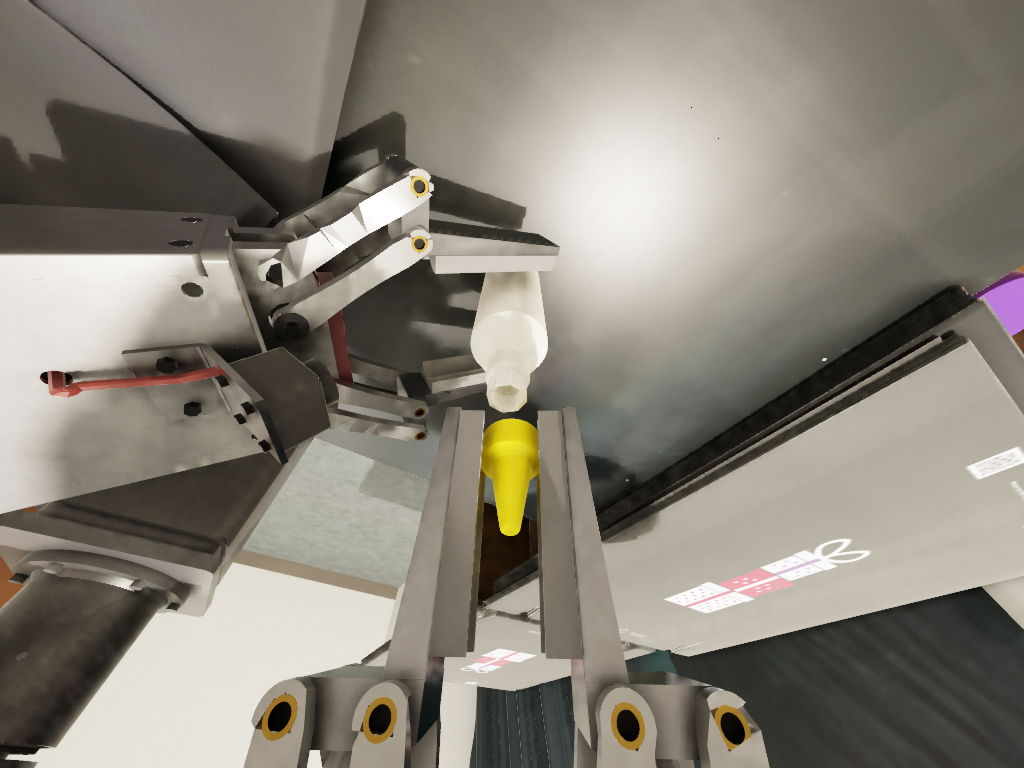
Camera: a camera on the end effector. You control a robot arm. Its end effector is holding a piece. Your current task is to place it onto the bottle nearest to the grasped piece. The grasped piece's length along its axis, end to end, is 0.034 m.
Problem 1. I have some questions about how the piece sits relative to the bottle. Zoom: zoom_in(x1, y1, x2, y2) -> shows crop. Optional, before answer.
zoom_in(360, 340, 590, 570)
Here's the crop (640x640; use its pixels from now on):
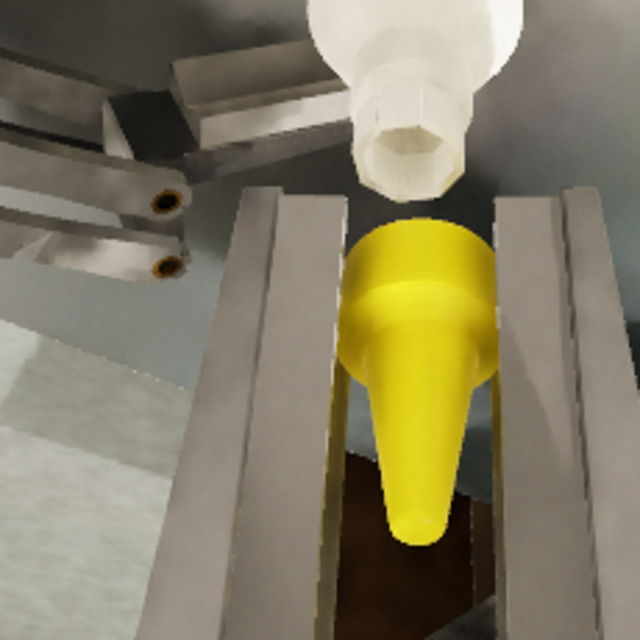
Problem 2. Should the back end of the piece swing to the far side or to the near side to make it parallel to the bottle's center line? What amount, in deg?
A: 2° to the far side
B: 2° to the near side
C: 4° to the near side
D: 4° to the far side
D
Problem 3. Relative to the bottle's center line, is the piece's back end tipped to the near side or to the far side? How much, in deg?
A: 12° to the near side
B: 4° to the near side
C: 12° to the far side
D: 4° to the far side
B
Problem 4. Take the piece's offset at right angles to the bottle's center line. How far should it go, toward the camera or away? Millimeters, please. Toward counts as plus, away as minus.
+5 mm
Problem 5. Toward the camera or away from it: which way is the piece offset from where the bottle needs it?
Away
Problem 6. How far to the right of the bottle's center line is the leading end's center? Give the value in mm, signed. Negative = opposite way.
+2
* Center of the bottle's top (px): (408, 161)
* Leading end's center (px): (421, 276)
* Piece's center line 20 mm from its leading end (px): (419, 409)
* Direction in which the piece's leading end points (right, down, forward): [0.01, -0.56, 0.83]
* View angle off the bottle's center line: 41°
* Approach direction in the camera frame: [0.01, -0.62, 0.78]
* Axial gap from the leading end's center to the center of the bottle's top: 16 mm
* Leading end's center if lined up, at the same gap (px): (405, 248)
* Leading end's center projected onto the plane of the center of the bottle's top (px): (423, 188)
